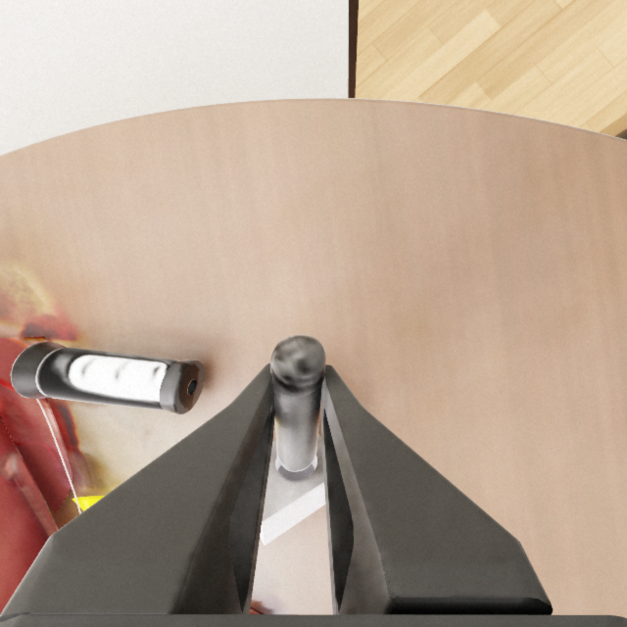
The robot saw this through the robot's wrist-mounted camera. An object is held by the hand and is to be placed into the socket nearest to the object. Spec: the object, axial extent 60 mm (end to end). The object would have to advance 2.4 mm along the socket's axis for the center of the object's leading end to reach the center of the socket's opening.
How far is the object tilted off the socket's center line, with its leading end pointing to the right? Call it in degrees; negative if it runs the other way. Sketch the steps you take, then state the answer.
Leading end at (296, 456)
50 mm back along its center line: (296, 371)
If it were straight, that would be at (298, 369)
The difference has a component of 1.7 px to the left
At about 3.08 px/mm, that's 1.7 / 3.08 = 0.6 mm
Its back end leans asin(0.6 / 50) = 1° that way, so its leading end points to the right
Final answer: 1

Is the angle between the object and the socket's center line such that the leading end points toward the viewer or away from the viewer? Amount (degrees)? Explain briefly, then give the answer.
Leading end at (296, 456)
50 mm back along its center line: (296, 371)
If it were straight, that would be at (298, 369)
The difference has a component of 1.9 px toward the viewer
At about 2.2 px/mm, that's 1.9 / 2.2 = 0.9 mm
Its back end leans asin(0.9 / 50) = 1° that way, so its leading end points away from the viewer
Final answer: away, 1 deg
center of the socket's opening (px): (296, 461)
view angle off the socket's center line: 31 deg
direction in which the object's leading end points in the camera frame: [-0.03, 0.81, 0.58]
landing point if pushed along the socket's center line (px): (296, 459)
